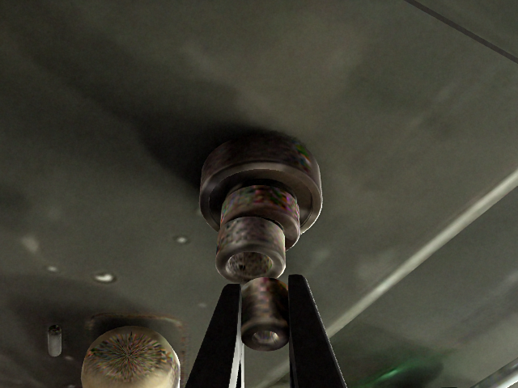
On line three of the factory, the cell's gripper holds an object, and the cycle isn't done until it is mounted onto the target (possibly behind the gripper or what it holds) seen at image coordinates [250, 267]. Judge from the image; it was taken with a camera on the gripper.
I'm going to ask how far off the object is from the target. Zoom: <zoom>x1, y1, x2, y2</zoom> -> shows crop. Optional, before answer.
<zoom>180, 238, 330, 388</zoom>
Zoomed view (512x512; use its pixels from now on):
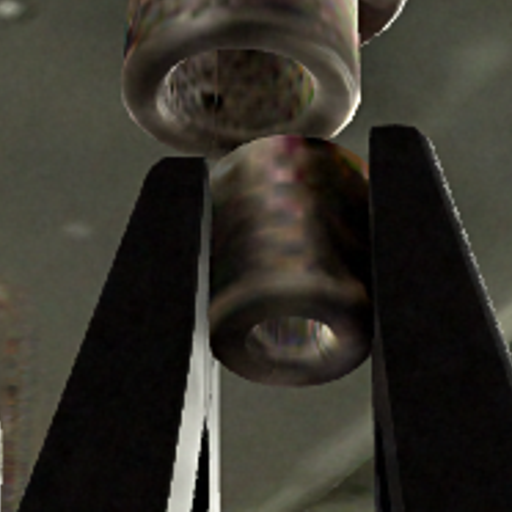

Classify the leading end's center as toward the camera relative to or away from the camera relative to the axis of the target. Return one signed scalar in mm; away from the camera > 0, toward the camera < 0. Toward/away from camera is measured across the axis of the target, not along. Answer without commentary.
2.3

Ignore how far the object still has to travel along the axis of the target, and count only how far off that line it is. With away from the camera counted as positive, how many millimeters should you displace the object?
-2.3 mm

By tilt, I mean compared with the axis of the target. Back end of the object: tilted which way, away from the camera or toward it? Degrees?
Toward the camera, 2.7°

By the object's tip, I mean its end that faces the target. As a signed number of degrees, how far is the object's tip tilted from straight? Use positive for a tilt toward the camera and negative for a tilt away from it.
-2.7°

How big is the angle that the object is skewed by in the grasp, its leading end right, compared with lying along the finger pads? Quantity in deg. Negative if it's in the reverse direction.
-0.3

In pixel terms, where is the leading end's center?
(291, 181)

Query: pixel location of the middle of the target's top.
(240, 101)

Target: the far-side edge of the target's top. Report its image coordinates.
(241, 171)

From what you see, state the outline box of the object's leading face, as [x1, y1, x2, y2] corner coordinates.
[205, 126, 377, 232]

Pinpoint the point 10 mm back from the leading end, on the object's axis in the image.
(293, 312)

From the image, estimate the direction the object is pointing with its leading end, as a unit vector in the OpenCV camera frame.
[0.00, -0.69, 0.72]

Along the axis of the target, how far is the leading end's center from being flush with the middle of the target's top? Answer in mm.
4.7 mm

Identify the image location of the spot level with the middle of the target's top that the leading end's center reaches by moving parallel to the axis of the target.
(291, 122)
